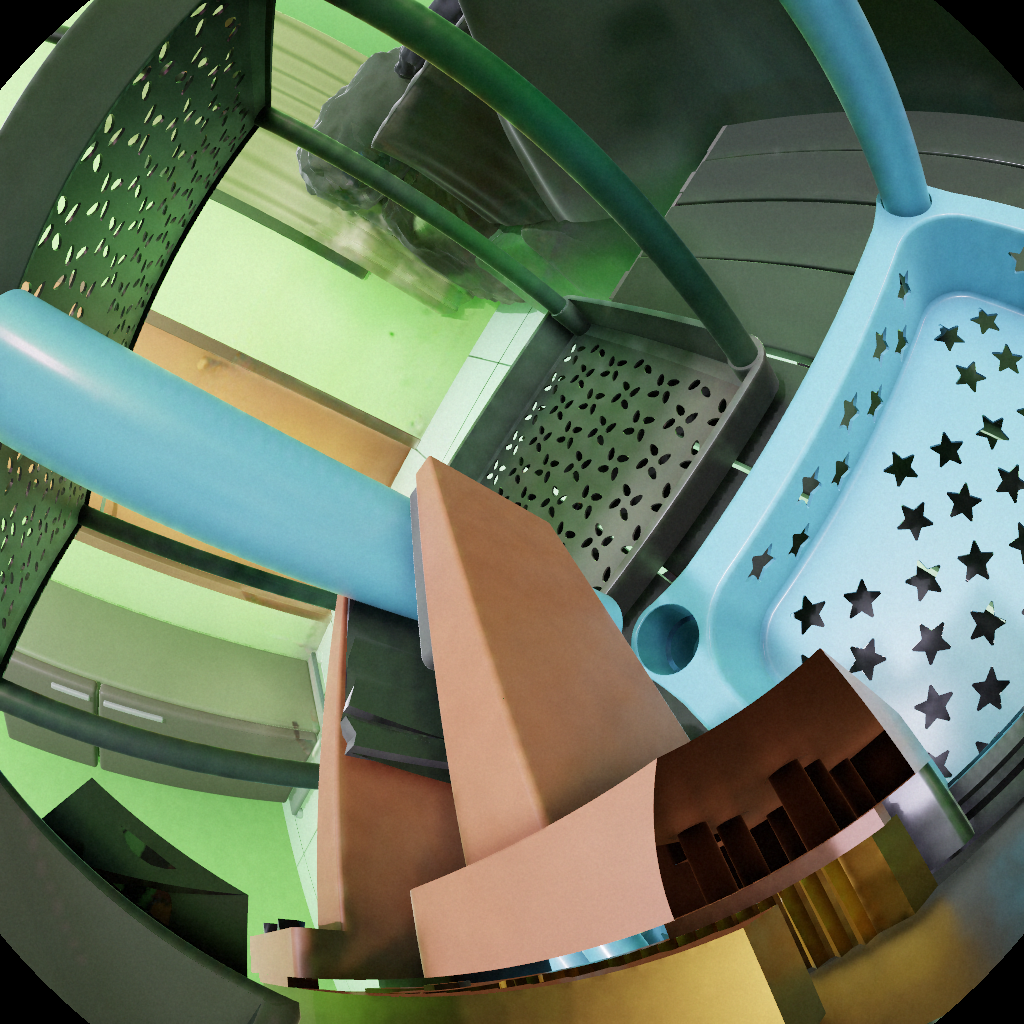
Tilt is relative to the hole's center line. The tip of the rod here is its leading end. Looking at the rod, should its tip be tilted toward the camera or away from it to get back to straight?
away
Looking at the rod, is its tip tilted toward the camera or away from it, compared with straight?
toward
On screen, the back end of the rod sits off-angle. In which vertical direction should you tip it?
Down
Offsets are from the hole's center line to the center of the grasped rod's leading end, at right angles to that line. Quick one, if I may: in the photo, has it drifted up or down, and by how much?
Down, 2 mm
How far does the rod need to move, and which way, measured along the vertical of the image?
2 mm toward the top
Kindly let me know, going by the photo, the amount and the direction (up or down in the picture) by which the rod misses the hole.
Down, 2 mm
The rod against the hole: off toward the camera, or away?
away
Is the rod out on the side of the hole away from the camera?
Yes
